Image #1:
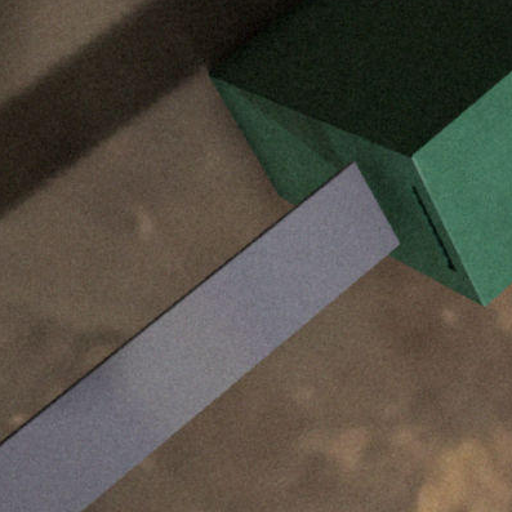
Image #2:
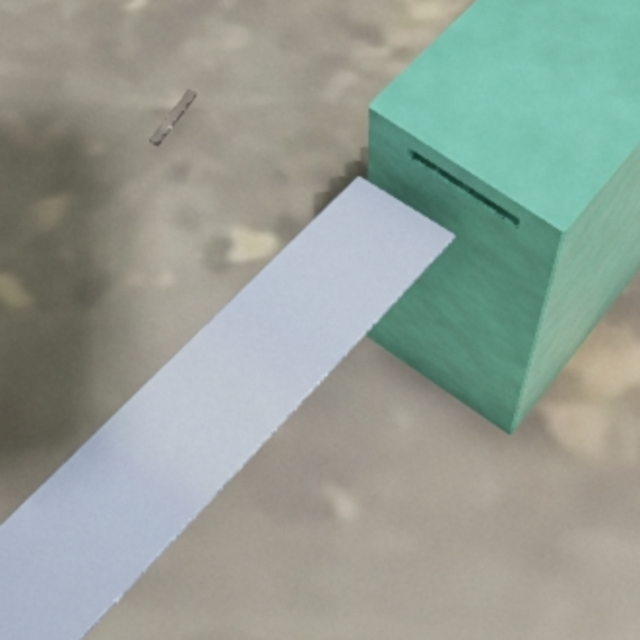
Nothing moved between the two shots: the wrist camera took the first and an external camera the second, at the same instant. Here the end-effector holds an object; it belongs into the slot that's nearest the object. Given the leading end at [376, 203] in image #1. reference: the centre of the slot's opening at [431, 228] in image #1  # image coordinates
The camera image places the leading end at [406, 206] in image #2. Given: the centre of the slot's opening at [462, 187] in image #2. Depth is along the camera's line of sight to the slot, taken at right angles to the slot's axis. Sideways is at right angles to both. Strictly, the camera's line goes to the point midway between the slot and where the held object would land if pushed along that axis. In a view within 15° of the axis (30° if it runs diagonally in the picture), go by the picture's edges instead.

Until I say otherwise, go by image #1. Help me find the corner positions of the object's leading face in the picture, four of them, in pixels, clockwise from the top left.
[352, 160], [355, 161], [400, 243], [397, 242]

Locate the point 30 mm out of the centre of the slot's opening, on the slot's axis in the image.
[311, 334]

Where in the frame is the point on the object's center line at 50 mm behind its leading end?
[163, 377]

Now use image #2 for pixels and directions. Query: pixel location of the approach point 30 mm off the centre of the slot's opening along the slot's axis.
[340, 319]

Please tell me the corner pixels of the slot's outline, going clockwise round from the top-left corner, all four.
[407, 146], [519, 219], [517, 229], [407, 157]

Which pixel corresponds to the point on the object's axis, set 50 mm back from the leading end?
[184, 432]

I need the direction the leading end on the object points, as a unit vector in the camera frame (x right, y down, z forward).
[0.57, -0.65, 0.50]

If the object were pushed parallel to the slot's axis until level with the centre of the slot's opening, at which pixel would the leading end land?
[422, 188]

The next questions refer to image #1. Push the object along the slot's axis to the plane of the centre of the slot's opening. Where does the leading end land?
[394, 188]

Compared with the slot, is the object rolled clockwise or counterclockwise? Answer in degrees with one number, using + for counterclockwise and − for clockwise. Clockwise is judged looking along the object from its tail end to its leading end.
5

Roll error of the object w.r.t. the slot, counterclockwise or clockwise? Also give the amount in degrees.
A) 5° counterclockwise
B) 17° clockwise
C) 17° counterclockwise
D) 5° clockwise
A

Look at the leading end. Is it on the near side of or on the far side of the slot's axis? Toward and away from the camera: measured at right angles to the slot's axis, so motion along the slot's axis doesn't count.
far side

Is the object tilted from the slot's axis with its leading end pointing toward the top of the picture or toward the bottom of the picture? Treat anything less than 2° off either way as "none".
none

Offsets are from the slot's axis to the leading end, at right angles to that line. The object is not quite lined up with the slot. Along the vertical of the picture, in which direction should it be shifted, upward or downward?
Downward
